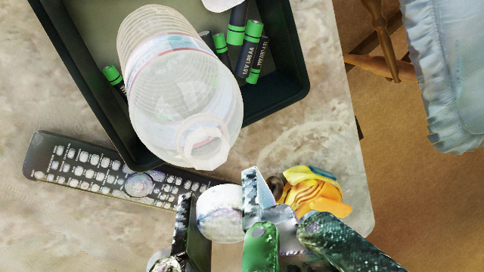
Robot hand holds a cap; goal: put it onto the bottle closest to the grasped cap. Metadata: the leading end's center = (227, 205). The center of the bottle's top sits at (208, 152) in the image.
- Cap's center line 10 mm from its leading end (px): (228, 223)
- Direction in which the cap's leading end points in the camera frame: [-0.06, -0.61, 0.79]
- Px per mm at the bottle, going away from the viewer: 1.7
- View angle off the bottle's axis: 33.2°
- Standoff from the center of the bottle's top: 0.031 m
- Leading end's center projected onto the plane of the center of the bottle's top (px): (210, 168)
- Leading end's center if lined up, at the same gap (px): (226, 188)
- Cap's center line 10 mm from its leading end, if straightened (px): (233, 220)

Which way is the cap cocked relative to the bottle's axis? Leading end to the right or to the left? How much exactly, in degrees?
15.9° right

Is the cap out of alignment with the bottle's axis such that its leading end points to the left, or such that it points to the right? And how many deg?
15.9° right

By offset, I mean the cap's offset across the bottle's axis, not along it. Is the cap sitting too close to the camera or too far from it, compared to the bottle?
Too far

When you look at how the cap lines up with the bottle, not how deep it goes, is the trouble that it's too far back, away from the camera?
Yes
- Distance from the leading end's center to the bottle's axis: 0.009 m
